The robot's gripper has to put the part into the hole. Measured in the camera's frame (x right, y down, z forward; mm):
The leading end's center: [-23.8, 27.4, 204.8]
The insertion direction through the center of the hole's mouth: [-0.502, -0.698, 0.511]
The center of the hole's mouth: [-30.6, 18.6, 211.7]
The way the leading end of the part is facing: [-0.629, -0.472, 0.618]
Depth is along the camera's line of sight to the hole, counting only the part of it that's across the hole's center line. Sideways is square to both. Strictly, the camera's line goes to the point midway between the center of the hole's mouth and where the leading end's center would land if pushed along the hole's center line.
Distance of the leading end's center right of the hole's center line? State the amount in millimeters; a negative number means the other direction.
0
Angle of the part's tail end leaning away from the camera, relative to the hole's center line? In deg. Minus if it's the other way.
-11.2
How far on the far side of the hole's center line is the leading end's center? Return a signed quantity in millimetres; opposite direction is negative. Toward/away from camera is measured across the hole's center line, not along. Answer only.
0
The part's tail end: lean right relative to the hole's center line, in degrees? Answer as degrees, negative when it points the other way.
11.7
